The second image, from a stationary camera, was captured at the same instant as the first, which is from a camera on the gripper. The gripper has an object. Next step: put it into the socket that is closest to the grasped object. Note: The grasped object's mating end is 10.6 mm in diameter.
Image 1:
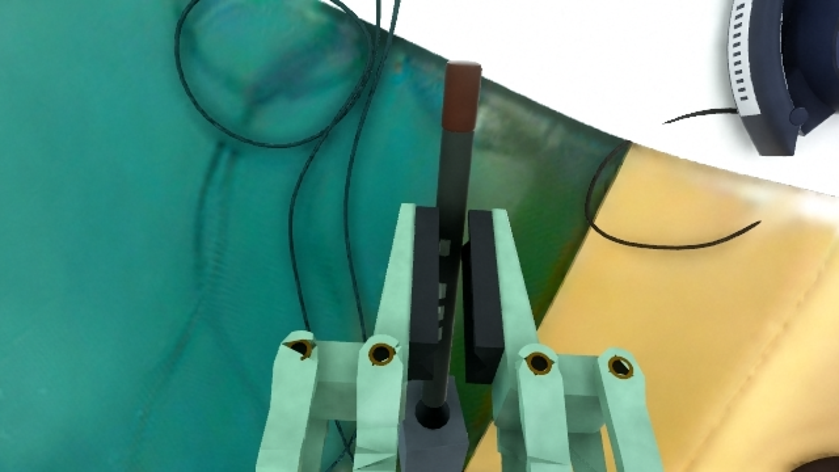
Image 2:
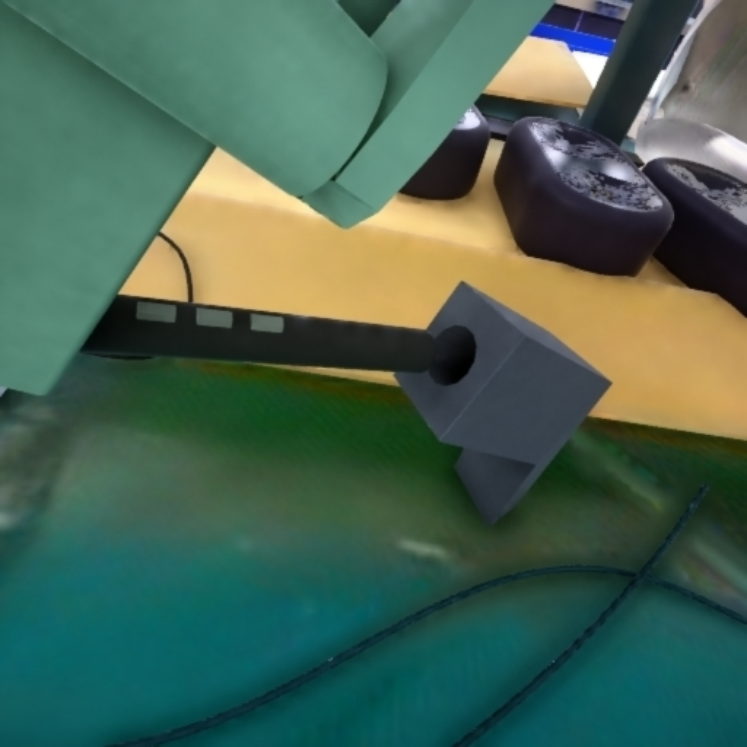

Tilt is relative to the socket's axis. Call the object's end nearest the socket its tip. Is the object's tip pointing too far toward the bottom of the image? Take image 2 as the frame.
No

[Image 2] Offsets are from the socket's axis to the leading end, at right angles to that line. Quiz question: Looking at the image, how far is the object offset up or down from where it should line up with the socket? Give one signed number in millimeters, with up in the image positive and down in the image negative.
-1.5 mm

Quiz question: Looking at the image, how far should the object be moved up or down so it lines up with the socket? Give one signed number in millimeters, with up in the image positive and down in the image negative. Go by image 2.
+1.5 mm

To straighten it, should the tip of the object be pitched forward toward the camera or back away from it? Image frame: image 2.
The tip should be pitched back away from the camera.

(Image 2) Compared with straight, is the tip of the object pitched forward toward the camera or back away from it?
The tip is pitched forward toward the camera.

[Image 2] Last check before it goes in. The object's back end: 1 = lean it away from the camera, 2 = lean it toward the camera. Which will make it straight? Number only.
2
